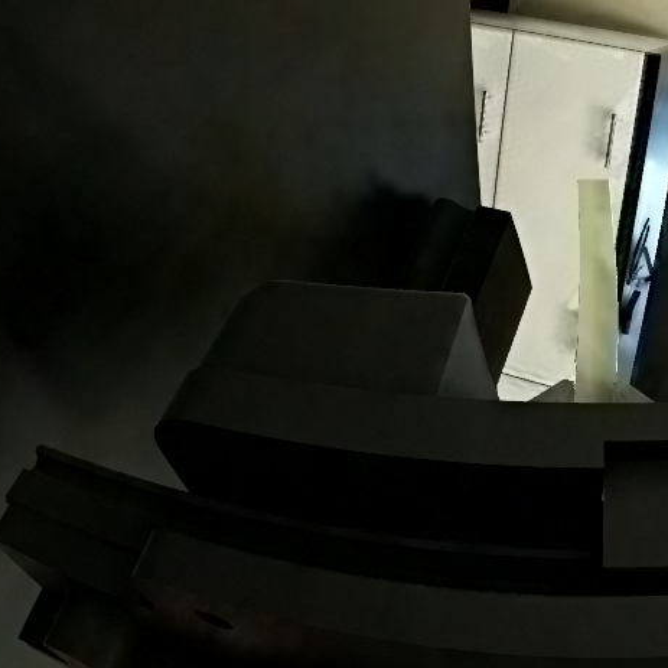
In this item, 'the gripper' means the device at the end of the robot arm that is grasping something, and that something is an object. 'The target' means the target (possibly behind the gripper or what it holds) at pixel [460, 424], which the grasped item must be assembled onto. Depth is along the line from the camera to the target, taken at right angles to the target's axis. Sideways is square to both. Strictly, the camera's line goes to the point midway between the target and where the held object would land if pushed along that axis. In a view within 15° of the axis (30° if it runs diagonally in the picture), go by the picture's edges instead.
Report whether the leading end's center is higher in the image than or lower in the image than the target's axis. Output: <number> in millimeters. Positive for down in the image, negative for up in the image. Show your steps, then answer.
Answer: Leading end at (576, 361), target at (460, 424)
Gap along the axis ≈ 30.2 mm
Pushed straight on, it lands at (481, 337)
Its miss has a component of 89.6 px up in the image
Scale that way ≈ 3.17 px/mm
Offset = 89.6 / 3.17 = 28.3 mm
Answer: -28.3
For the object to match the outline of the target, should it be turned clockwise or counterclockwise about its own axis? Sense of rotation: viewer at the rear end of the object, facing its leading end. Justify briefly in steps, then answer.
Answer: Across its leading end, its midline runs from (573, 488) to (580, 250)
Matched to the target, that would run from (573, 489) to (579, 247)
So it's rolled about 3° clockwise
Answer: counterclockwise
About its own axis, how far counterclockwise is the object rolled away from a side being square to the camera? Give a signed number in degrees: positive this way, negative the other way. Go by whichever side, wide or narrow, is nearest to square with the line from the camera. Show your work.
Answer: Across its leading end, its midline runs from (573, 488) to (580, 250)
Square to the camera, that would run from (574, 488) to (579, 234)
So it's rolled about 22° clockwise
Answer: -22
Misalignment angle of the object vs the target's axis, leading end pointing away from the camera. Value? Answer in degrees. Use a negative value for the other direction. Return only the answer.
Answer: -6
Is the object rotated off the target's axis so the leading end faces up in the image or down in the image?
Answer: down
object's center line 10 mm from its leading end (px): (610, 361)
